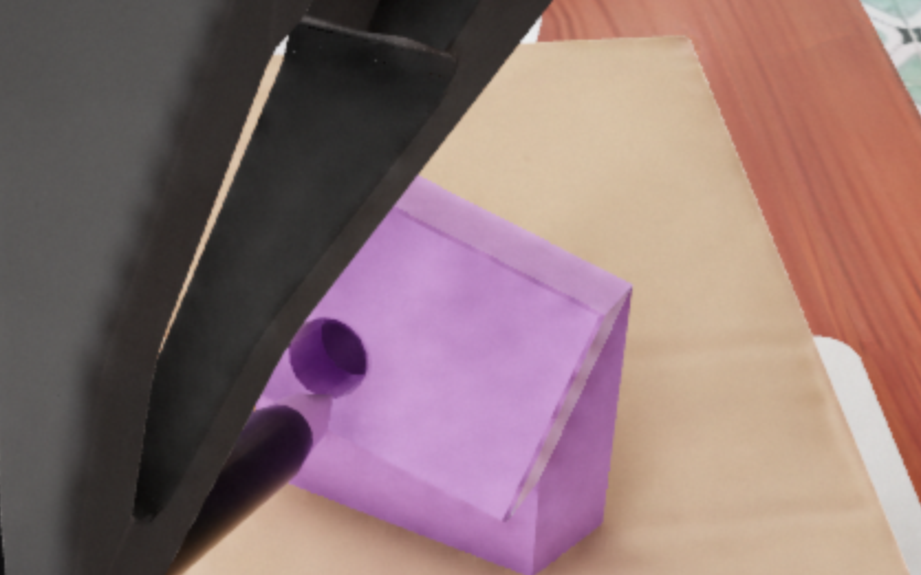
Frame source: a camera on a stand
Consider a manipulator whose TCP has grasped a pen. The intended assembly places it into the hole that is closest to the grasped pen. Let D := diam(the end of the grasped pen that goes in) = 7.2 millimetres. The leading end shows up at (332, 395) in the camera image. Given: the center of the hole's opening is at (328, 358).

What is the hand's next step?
Tilt the pen's tail end 2.8° right and 3.3° up in the image, pivoting on its leading end. Move the pen 4.9 mm up in the image. Then push it straight in.
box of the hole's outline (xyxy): [289, 317, 367, 398]
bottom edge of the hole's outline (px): (330, 398)
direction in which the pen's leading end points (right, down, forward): [0.28, -0.39, 0.88]
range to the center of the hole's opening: 21.0 cm
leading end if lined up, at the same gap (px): (327, 358)
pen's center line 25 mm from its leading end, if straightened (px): (255, 453)
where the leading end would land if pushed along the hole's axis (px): (333, 394)
